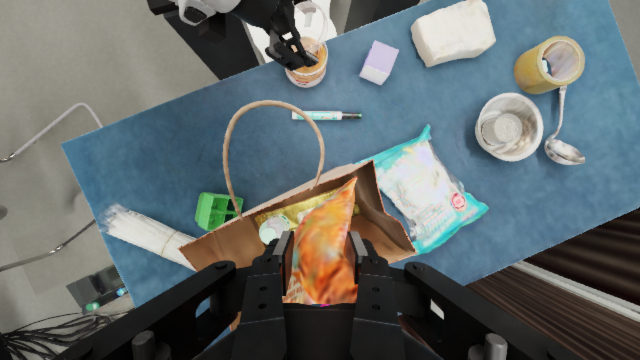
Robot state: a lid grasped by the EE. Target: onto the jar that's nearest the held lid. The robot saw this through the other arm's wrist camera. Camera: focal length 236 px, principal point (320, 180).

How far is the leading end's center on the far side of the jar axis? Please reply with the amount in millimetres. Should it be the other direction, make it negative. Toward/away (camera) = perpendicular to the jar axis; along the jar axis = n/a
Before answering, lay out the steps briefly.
Leading end at (305, 32), jar at (305, 51)
Gap along the axis ≈ 22.2 mm
Pushed straight on, it lands at (305, 40)
Its miss has a component of 11.6 px away from the camera
Scale that way ≈ 0.56 px/mm
Offset = 11.6 / 0.56 = 20.7 mm
=> +20.7

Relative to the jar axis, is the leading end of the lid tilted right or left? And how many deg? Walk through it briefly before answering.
Leading end at (305, 32)
10 mm back along its center line: (302, 29)
If it were straight, that would be at (305, 28)
The difference has a component of 2.8 px left
At about 0.61 px/mm, that's 2.8 / 0.61 = 4.6 mm
Its tail end leans asin(4.6 / 10) = 27° that way, so its leading end points right
=> 27° right

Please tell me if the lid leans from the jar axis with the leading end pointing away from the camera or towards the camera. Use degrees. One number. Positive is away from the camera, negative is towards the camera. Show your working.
Leading end at (305, 32)
10 mm back along its center line: (302, 29)
If it were straight, that would be at (305, 28)
The difference has a component of 0.1 px towards the camera
At about 0.61 px/mm, that's 0.1 / 0.61 = 0.2 mm
Its tail end leans asin(0.2 / 10) = 1° that way, so its leading end points away from the camera
=> +1
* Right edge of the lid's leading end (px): (328, 25)
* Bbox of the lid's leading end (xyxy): [284, 6, 328, 57]
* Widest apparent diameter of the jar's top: 46 px
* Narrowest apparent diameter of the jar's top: 44 px
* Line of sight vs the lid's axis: 40°
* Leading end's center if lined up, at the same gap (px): (305, 44)
